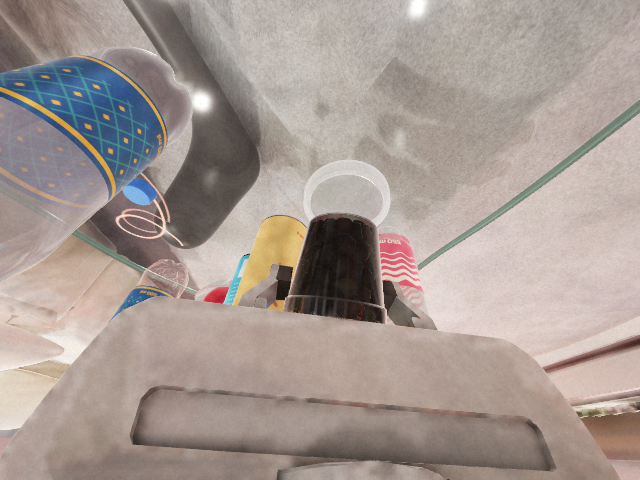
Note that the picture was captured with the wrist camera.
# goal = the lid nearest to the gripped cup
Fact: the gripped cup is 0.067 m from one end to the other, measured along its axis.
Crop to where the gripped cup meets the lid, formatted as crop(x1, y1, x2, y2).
crop(210, 110, 440, 340)
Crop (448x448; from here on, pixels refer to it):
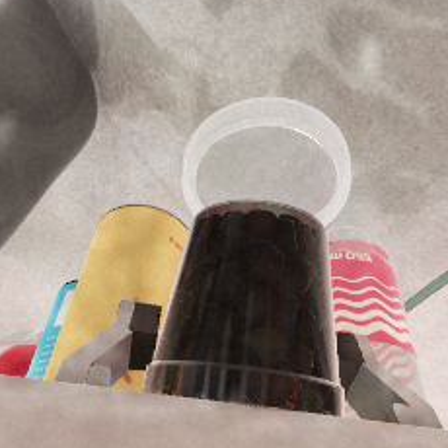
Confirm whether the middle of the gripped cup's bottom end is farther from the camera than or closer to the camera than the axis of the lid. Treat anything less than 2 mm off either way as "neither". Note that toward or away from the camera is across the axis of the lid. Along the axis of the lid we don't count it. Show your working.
Leading end at (258, 230), lid at (264, 190)
Gap along the axis ≈ 23.3 mm
Pushed straight in, it lands at (258, 190)
Its miss has a component of 0.6 px farther from the camera
Scale that way ≈ 1.89 px/mm
Offset = 0.6 / 1.89 = 0.3 mm
Answer: neither
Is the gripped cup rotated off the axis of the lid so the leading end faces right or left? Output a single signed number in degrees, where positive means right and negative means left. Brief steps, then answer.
Leading end at (258, 230)
50 mm back along its center line: (244, 365)
If it were straight, that would be at (257, 346)
The difference has a component of 13.9 px left
At about 3.13 px/mm, that's 13.9 / 3.13 = 4.4 mm
Its tail end leans asin(4.4 / 50) = 5° that way, so its leading end points right
Answer: 5
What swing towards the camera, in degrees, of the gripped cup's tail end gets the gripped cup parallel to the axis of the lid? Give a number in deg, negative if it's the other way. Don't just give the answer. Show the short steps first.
If it were straight, the gripped cup would be seen about 45° from end-on
It's seen about 66° from end-on
Its tail end leans 66 - 45 = 21° farther from the camera, so its leading end points closer to the camera
Answer: 21
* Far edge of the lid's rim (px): (264, 240)
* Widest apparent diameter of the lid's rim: 147 px
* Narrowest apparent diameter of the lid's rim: 114 px
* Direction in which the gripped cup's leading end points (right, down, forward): [0.12, -0.93, 0.35]
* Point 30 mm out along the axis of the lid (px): (265, 242)
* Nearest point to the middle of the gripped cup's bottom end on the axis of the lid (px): (265, 229)
